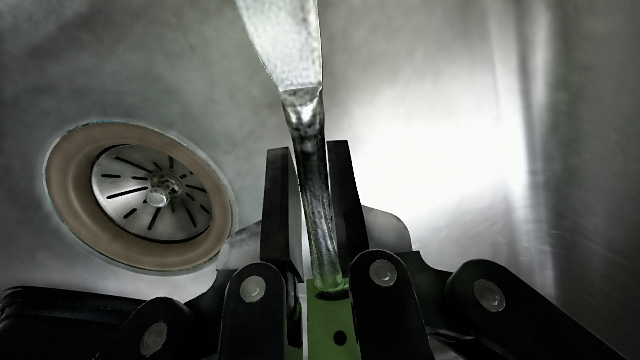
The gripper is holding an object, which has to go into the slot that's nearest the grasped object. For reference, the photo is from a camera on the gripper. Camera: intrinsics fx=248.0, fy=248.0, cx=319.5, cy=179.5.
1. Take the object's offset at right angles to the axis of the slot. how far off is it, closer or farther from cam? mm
closer, 3.2 mm

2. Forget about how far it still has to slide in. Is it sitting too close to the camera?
Yes

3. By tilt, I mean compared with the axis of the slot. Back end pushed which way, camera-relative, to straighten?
Toward the camera.

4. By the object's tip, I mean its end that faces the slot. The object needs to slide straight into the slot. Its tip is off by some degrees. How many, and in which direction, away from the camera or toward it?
3 degrees, toward the camera.
